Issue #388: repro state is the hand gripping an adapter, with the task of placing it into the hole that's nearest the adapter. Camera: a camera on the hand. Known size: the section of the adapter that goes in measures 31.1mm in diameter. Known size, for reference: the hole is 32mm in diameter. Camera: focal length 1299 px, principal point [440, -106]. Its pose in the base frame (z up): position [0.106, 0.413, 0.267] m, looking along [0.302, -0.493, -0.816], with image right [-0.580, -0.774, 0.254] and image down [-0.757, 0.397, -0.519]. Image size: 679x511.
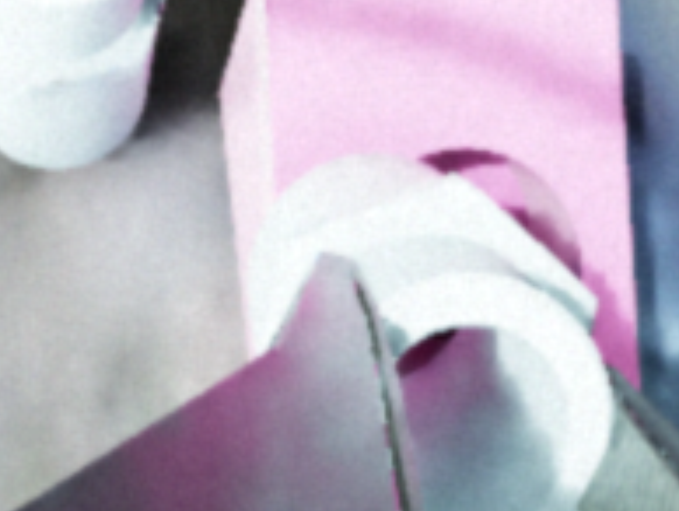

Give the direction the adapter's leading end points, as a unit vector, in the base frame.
[0.34, -0.31, -0.89]

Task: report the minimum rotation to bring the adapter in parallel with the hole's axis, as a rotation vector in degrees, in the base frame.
[-1, 0, 0]

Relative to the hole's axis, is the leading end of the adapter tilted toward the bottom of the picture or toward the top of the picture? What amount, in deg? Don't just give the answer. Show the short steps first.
Leading end at [371, 276]
50 mm back along its center line: [443, 393]
If it were straight, that would be at [440, 398]
The difference has a component of 4.8 px toward the top of the picture
At about 11.56 px/mm, that's 4.8 / 11.56 = 0.4 mm
Its back end leans asin(0.4 / 50) = 0° that way
Final answer: 0°

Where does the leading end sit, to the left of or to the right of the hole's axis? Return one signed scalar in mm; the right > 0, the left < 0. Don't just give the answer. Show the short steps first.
Leading end at [371, 276], hole at [462, 273]
Gap along the axis ≈ 1.7 mm
Pushed straight in, it lands at [369, 273]
Its miss has a component of 92.5 px to the left
Scale that way ≈ 7.69 px/mm
Offset = 92.5 / 7.69 = 12.0 mm
Final answer: -12.0

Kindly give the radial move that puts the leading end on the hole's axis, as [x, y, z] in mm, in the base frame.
[-6.7, -9.9, 1.0]

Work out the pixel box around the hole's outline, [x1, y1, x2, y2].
[339, 149, 581, 400]

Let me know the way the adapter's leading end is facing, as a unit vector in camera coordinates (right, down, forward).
[-0.18, 0.08, 0.98]

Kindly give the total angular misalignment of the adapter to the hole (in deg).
1
